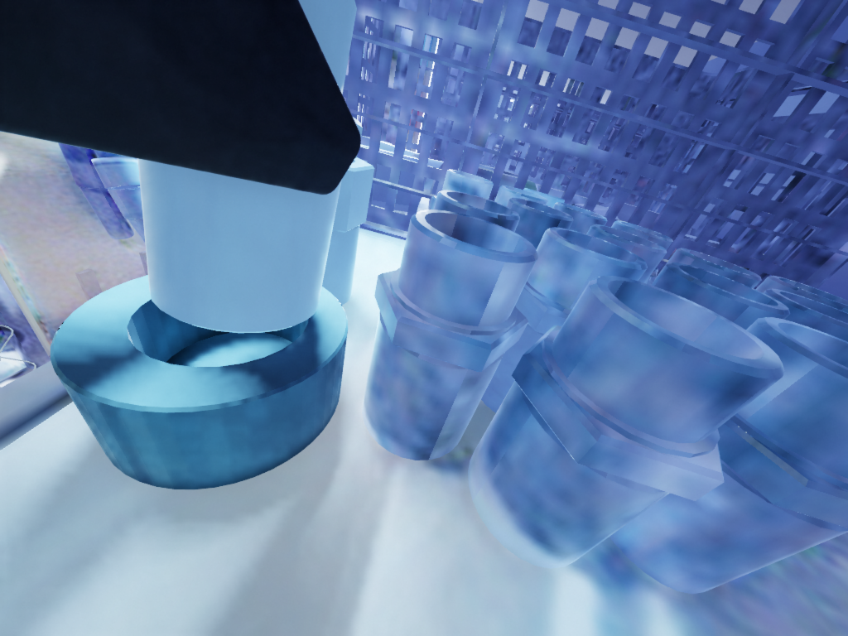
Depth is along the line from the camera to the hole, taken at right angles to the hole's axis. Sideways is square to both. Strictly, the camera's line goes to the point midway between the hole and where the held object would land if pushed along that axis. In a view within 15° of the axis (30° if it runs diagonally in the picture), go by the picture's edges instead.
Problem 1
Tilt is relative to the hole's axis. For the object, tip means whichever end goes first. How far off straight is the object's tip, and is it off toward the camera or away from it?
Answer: 3°, toward the camera

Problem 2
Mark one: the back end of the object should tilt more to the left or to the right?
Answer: left

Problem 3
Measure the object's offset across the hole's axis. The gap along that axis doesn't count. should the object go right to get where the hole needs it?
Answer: no

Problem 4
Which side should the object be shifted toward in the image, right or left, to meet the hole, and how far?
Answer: Left, 3 mm

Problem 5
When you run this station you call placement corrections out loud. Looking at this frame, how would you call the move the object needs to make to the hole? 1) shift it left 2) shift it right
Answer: 1
